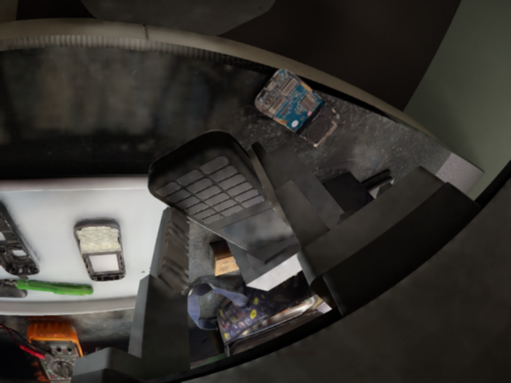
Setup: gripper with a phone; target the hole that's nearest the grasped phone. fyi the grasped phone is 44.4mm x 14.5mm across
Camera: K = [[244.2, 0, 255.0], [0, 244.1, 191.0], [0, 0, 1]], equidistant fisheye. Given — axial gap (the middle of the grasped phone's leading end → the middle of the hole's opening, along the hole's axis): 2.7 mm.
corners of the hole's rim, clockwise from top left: (244, 252), (296, 218), (308, 236), (253, 271)
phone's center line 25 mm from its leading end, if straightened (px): (261, 223)
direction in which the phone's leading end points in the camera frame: [0.43, 0.44, 0.79]
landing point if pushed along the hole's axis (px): (276, 236)
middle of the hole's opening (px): (275, 245)
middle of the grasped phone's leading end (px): (275, 235)

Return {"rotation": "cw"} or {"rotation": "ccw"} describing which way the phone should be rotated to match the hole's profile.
{"rotation": "ccw"}
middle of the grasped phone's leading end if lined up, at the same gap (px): (274, 244)
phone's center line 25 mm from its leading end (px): (260, 224)

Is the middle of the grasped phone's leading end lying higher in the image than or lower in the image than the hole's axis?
higher

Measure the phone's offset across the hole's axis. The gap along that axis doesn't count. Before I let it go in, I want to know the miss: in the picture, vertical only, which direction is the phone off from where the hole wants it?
Up

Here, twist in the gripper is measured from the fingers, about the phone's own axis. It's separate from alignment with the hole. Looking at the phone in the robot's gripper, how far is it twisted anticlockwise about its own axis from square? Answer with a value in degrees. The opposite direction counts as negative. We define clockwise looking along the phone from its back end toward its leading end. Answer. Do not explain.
-14
